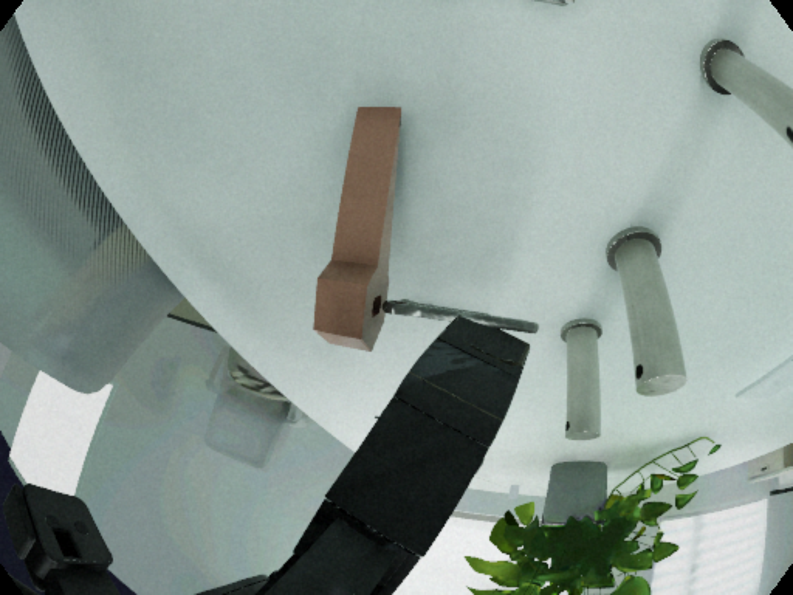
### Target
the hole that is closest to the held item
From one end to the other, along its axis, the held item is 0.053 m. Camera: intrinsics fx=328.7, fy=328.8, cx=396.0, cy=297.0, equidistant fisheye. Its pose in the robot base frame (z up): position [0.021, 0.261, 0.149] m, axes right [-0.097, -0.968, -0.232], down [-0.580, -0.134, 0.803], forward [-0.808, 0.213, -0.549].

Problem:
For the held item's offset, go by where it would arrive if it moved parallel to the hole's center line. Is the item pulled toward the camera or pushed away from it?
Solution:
pushed
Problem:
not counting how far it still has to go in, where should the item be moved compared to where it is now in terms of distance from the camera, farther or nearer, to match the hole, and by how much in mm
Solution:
nearer, 3 mm
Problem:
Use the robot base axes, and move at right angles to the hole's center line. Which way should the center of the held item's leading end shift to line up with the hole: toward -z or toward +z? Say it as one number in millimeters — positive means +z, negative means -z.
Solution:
2
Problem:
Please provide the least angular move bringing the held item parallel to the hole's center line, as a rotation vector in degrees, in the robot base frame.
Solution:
[-1, 0, 0]
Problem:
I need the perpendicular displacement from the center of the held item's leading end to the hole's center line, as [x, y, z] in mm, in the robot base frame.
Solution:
[2.5, -0.1, 2.0]
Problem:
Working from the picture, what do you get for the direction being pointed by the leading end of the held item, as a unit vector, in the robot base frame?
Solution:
[0.03, 1.00, 0.01]
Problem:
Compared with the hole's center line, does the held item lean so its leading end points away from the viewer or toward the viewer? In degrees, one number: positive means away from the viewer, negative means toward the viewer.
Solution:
-1
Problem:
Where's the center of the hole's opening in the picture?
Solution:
x=376, y=305
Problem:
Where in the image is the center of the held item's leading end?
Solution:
x=382, y=305
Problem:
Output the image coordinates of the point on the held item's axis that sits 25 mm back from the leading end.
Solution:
x=455, y=316
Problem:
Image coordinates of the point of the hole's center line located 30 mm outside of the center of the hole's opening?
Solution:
x=466, y=320
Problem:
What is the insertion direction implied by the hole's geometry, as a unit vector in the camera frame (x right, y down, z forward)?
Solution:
[-0.97, -0.15, 0.19]
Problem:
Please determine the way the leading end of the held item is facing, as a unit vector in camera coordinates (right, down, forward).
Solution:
[-0.97, -0.14, 0.18]
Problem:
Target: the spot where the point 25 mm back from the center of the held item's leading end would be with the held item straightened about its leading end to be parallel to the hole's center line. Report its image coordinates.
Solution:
x=455, y=317
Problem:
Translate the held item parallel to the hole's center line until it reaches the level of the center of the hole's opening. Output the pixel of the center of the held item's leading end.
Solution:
x=379, y=305
